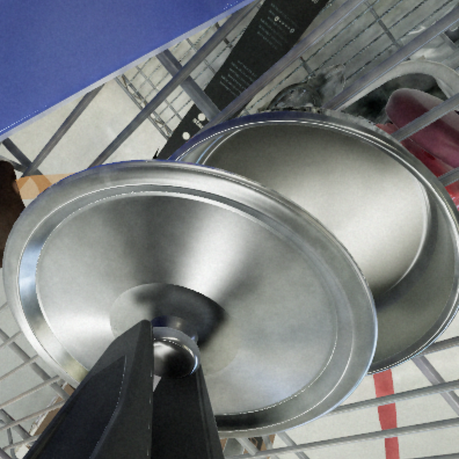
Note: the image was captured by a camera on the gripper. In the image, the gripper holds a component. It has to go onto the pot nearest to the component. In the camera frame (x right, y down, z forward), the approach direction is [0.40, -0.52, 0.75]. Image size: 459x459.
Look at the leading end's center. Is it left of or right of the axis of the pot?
left
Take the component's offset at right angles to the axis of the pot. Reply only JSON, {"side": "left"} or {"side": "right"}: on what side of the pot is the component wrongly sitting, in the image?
{"side": "left"}
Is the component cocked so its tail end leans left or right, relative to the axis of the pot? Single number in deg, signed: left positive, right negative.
-10.1
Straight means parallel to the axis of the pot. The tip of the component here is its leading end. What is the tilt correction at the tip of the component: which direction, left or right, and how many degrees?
Right, 10.1°
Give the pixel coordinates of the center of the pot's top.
[280, 269]
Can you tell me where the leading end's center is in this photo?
[176, 321]
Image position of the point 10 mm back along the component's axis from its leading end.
[167, 349]
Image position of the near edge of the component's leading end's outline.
[222, 195]
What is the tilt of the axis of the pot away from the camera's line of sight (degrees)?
37.1 deg
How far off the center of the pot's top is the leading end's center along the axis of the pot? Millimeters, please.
35 mm
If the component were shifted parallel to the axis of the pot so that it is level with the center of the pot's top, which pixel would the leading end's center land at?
[215, 253]
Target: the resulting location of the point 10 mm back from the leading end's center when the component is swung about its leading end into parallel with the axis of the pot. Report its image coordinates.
[161, 346]
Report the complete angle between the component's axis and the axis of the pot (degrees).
10.1 deg
